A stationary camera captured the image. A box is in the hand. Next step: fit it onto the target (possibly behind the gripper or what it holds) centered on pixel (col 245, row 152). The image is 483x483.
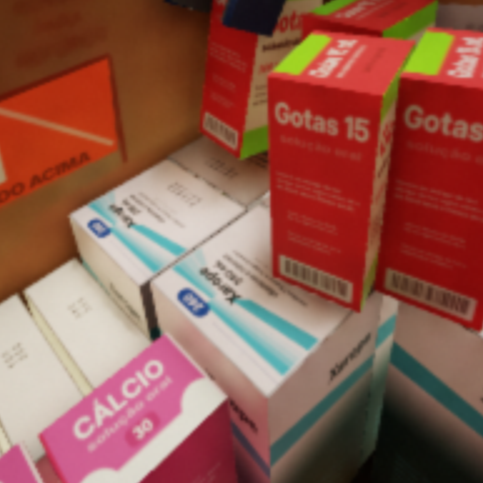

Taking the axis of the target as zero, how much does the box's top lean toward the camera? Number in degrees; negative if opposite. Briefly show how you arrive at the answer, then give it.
If it were straight, the box would be seen about 56° from end-on
It's seen about 61° from end-on
Its top leans 61 - 56 = 5° away from the camera, so its bottom points toward the camera
So: -5
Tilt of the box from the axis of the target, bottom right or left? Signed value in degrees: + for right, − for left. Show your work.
Bottom at (245, 136)
50 mm back along its center line: (259, 48)
If it were straight, that would be at (241, 51)
The difference has a component of 18.2 px right
At about 2.07 px/mm, that's 18.2 / 2.07 = 8.8 mm
Its top leans asin(8.8 / 50) = 10° that way, so its bottom points left
So: -10
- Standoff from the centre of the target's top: 11.9 mm
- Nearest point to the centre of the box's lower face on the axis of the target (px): (244, 134)
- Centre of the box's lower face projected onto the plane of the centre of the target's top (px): (246, 154)
